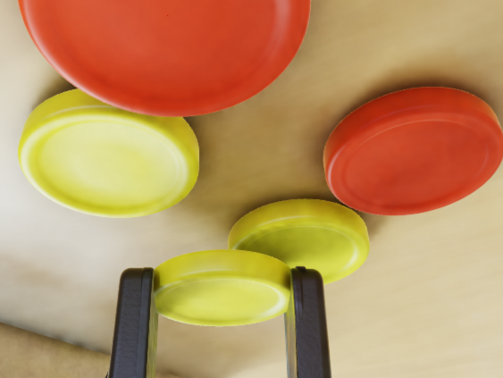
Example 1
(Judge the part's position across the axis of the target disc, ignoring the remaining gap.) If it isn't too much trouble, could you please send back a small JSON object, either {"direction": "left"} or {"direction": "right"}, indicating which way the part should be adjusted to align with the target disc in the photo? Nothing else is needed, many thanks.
{"direction": "right"}
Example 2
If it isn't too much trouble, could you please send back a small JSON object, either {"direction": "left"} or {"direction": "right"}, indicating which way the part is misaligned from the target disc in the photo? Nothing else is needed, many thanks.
{"direction": "left"}
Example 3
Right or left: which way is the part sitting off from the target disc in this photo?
left
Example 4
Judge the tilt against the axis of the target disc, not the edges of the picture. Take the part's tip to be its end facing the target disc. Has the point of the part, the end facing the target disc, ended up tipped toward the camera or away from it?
Toward the camera
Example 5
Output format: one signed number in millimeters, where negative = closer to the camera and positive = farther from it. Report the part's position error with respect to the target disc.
-1.1
